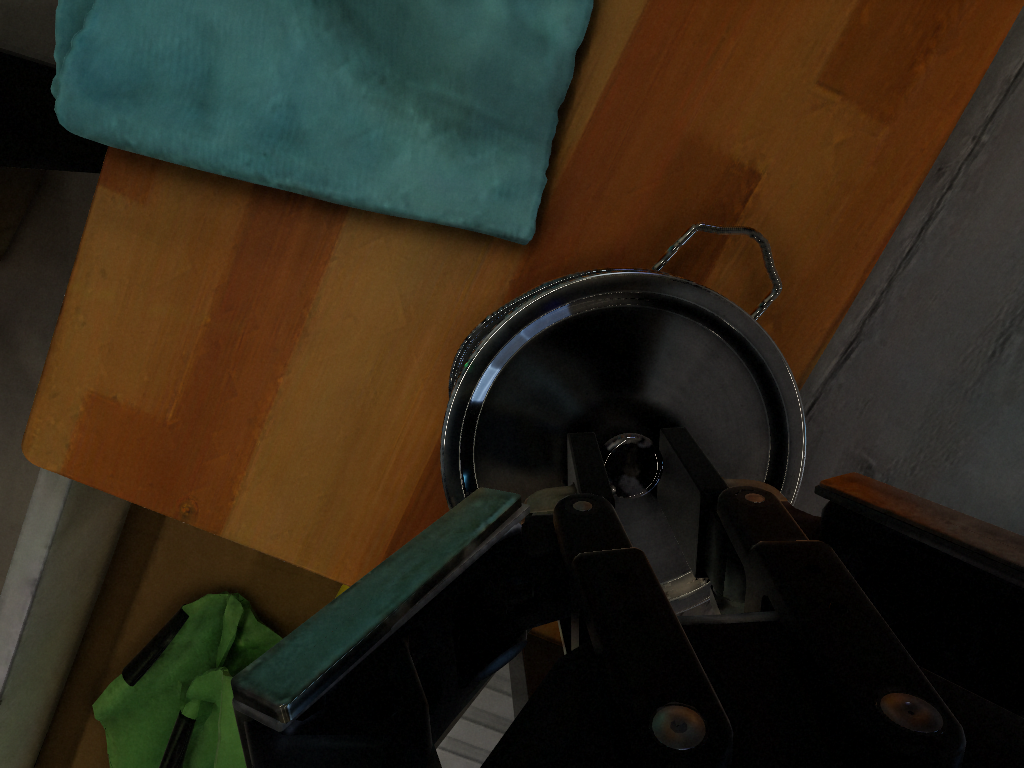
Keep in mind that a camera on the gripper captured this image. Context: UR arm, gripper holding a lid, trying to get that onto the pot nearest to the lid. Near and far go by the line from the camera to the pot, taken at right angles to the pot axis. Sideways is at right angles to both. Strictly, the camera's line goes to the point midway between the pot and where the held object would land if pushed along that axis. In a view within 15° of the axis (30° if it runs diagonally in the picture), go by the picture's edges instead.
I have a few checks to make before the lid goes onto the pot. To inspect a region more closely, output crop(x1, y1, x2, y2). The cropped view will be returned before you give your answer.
crop(414, 130, 1024, 740)
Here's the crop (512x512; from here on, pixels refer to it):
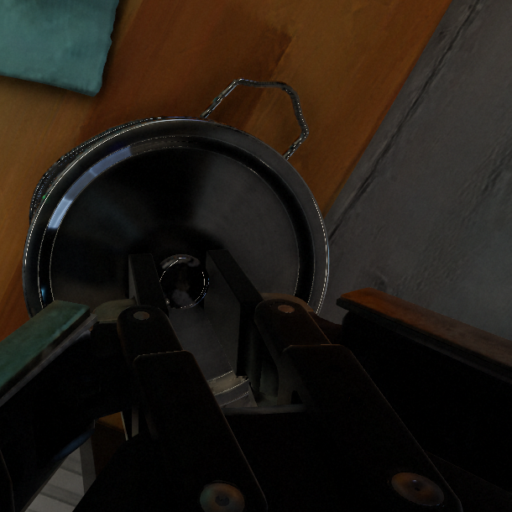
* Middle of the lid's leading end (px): [174, 271]
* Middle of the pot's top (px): [163, 245]
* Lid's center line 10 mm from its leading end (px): [180, 281]
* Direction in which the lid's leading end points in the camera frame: [-0.02, -0.19, 0.98]
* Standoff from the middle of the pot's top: 26.9 mm
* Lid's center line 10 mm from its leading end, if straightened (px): [180, 283]
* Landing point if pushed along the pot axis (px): [160, 244]

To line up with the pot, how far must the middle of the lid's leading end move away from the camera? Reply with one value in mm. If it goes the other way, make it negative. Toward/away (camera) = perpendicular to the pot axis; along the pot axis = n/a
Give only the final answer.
0.6

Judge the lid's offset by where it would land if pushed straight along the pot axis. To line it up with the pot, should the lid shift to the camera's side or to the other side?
the other side

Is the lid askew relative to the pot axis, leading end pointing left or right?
Left

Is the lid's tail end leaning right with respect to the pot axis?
Yes

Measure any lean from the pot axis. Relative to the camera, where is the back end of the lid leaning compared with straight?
Toward the camera

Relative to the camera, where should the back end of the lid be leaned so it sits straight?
Away from the camera
